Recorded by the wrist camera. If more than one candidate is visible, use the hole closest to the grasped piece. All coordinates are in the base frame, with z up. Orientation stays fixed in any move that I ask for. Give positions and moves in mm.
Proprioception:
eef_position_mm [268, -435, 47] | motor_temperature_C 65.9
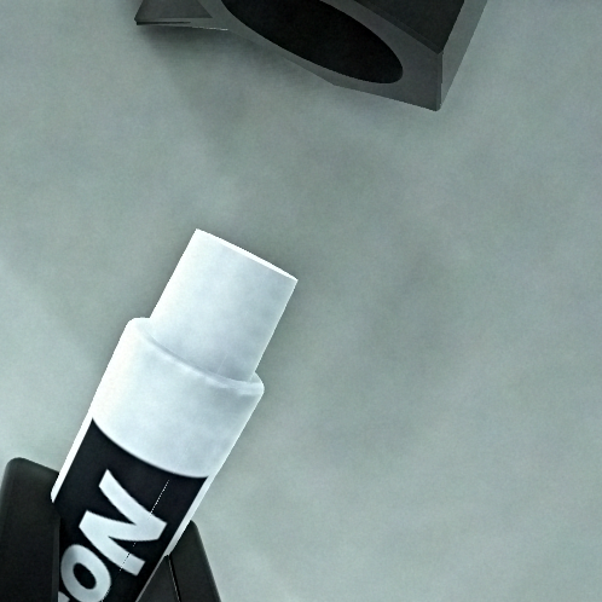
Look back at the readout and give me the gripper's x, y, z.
[268, -435, 47]

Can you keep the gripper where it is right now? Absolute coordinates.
[268, -435, 47]

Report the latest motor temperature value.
65.9 C
